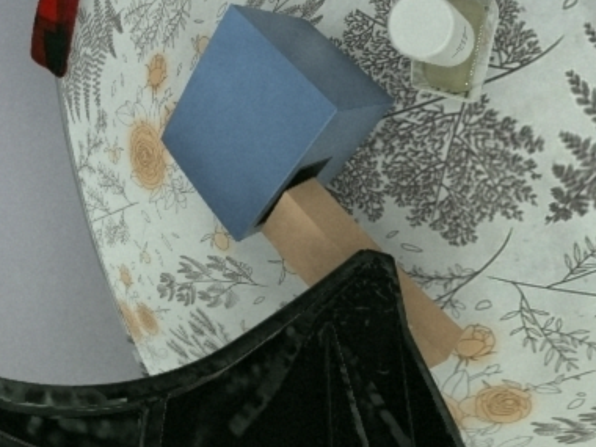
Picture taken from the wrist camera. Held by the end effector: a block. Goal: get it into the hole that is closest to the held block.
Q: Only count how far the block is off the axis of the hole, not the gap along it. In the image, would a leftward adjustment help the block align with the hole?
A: No
